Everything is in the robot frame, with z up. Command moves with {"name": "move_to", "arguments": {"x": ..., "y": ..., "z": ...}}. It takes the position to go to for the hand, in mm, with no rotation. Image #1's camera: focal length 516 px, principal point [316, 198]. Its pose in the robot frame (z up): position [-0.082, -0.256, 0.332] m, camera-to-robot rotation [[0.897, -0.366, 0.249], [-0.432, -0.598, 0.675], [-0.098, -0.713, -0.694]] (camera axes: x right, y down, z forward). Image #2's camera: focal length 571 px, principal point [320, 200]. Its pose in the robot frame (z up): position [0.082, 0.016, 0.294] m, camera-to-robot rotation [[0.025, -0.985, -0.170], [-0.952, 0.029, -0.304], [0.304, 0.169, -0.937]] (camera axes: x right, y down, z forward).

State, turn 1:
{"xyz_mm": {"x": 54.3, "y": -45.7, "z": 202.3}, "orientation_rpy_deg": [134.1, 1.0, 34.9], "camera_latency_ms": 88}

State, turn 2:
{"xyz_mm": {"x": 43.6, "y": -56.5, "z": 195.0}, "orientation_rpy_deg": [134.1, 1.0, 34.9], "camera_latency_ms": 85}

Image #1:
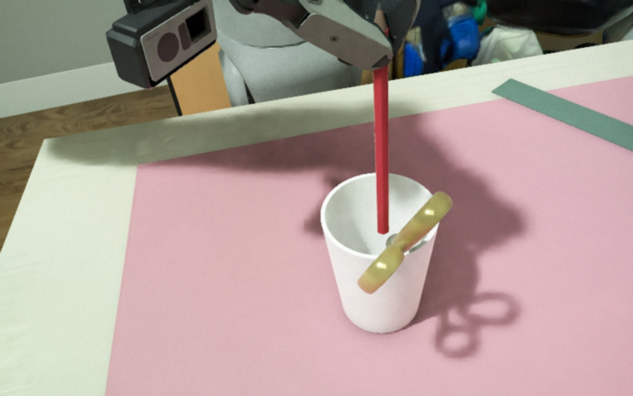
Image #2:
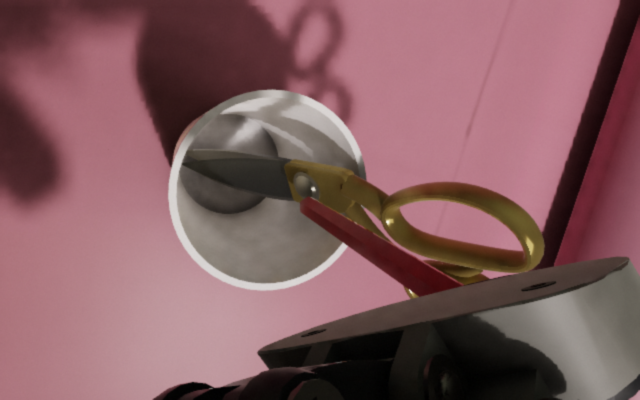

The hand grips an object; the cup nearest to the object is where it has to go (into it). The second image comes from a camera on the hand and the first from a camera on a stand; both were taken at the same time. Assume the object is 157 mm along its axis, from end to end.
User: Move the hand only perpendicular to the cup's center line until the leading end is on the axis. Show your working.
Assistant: Now at {"x": 43.6, "y": -56.5, "z": 195.0}
Move by {"x": 6.2, "y": 15.5, "z": 0.0}
x: 43.6 + 6.2 = 49.8
y: -56.5 + 15.5 = -41.0
z: 195.0 + 0.0 = 195.0
So: {"name": "move_to", "arguments": {"x": 49.8, "y": -41.0, "z": 195.0}}
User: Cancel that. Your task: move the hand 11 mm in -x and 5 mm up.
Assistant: {"name": "move_to", "arguments": {"x": 32.6, "y": -56.5, "z": 200.0}}
